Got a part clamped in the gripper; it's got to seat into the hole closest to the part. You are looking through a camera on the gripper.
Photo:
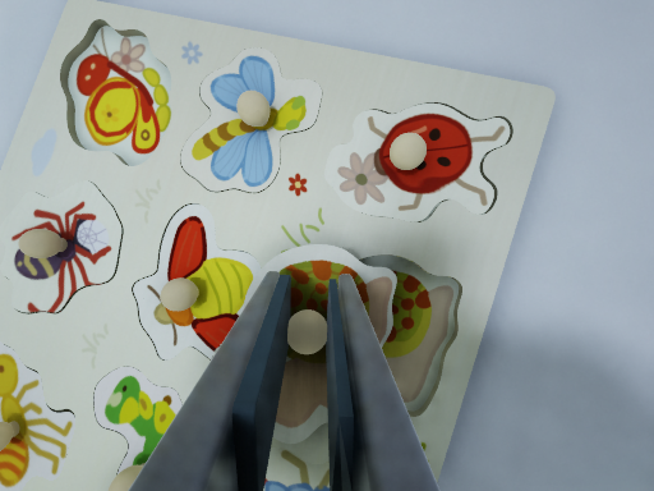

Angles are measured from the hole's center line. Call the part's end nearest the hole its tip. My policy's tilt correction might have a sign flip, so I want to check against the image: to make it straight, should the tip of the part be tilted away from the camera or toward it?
The tip should be tilted toward the camera.
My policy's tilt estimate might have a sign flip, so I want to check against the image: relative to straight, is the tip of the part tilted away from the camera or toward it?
The tip is tilted away from the camera.
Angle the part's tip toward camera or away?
toward
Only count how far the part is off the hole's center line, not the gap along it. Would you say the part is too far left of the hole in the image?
Yes
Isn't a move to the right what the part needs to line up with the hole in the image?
Yes
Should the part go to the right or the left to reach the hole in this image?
The right
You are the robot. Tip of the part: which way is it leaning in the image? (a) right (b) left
b
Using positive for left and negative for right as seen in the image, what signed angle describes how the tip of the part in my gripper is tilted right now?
9°
